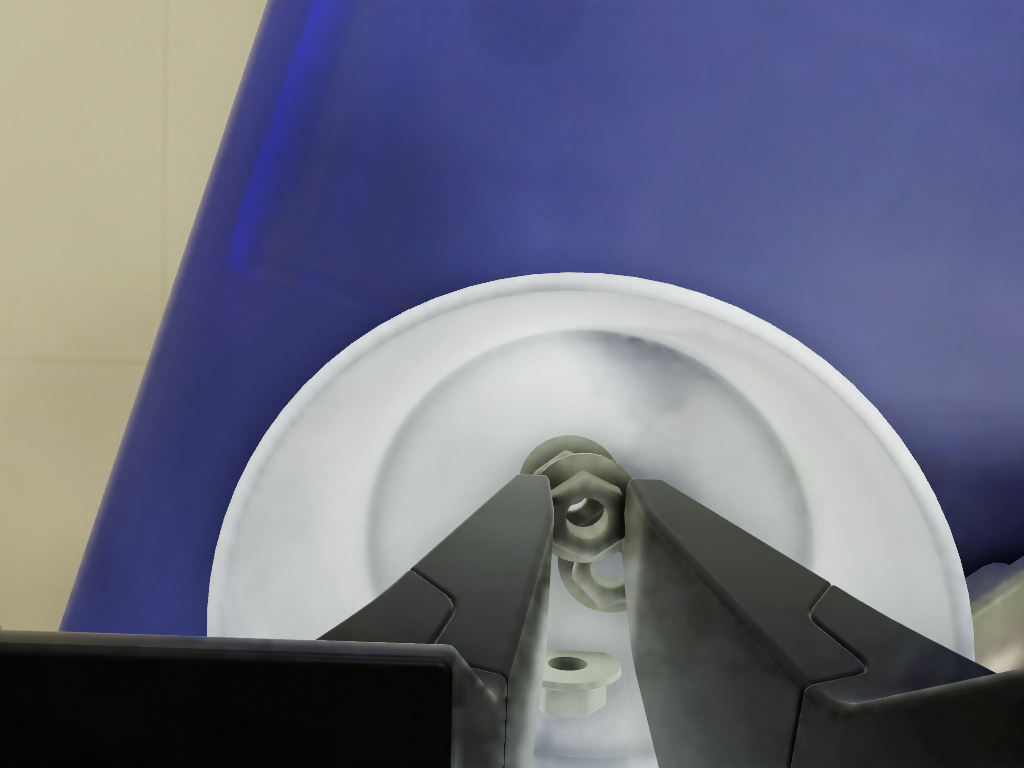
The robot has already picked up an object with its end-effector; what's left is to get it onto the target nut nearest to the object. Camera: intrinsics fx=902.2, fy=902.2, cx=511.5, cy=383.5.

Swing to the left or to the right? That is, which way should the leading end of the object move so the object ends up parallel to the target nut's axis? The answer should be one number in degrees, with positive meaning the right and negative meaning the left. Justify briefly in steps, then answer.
Leading end at [583, 506]
10 mm back along its center line: [590, 531]
If it were straight, that would be at [581, 522]
The difference has a component of 9.0 px to the right
At about 8.81 px/mm, that's 9.0 / 8.81 = 1.0 mm
Its tail end leans asin(1.0 / 10) = 6° that way, so its leading end points to the left
Answer: 6
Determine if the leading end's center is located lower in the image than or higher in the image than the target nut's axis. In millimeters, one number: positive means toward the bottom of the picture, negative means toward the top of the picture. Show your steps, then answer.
Leading end at [583, 506], target nut at [569, 492]
Gap along the axis ≈ 3.9 mm
Pushed straight on, it lands at [584, 501]
Its miss has a component of 8.8 px toward the bottom of the picture
Scale that way ≈ 7.69 px/mm
Offset = 8.8 / 7.69 = 1.1 mm
Answer: 1.1
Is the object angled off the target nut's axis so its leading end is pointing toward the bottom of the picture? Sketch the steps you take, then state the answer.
Leading end at [583, 506]
10 mm back along its center line: [590, 531]
If it were straight, that would be at [581, 522]
The difference has a component of 9.3 px toward the bottom of the picture
At about 8.71 px/mm, that's 9.3 / 8.71 = 1.1 mm
Its tail end leans asin(1.1 / 10) = 6° that way, so its leading end points toward the top of the picture
Answer: No
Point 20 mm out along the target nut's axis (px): [562, 522]
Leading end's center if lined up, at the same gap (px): [567, 497]
